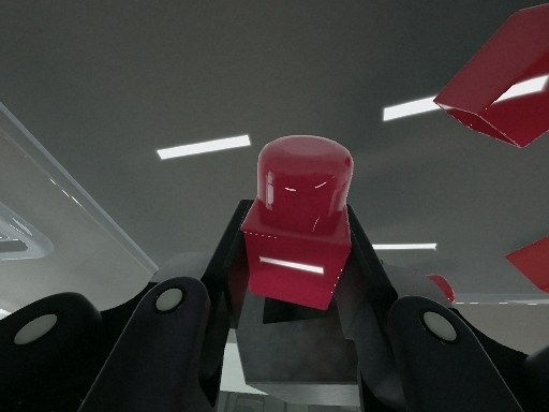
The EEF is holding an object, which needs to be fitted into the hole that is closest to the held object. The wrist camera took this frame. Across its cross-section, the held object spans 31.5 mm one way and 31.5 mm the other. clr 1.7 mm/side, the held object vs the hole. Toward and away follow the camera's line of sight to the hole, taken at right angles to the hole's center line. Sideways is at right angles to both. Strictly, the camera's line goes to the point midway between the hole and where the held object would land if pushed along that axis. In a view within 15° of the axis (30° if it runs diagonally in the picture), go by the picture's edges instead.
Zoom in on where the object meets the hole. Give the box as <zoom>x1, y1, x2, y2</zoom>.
<zoom>110, 82, 440, 412</zoom>
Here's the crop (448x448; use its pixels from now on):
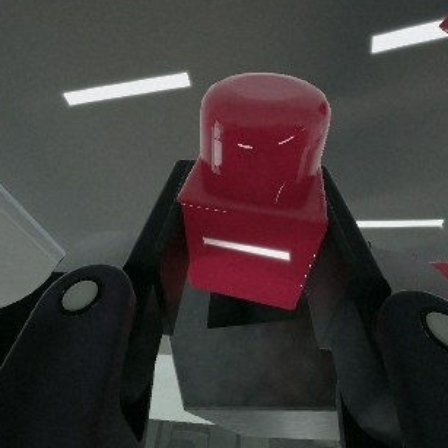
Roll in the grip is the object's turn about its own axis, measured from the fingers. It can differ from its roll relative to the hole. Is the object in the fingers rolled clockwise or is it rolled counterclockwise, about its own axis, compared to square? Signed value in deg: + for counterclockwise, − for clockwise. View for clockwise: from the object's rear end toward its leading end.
-8
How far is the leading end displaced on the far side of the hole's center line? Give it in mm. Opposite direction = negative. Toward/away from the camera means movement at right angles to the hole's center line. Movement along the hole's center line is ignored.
-7.2
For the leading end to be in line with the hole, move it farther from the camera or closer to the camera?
farther
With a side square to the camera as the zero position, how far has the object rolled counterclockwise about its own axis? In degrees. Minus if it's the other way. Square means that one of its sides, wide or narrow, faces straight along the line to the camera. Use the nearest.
-3
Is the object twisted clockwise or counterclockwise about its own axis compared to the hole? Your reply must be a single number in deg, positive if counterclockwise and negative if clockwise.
-9
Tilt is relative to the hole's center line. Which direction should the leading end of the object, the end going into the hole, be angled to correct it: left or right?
right
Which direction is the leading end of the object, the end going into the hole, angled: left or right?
left
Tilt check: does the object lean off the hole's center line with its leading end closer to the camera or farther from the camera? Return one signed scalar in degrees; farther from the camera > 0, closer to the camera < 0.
13
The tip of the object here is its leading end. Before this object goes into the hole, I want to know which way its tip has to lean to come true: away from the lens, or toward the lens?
Toward the lens
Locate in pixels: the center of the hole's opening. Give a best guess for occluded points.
[249, 277]
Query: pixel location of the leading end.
[247, 252]
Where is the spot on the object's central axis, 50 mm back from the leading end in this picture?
[262, 118]
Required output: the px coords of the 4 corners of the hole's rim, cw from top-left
[215, 248], [285, 233], [299, 319], [206, 329]
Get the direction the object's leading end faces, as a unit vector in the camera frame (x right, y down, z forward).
[0.00, 0.79, 0.62]
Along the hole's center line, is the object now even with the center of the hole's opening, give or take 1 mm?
no
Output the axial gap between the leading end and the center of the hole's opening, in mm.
22.3 mm
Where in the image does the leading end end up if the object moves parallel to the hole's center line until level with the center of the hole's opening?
[268, 284]
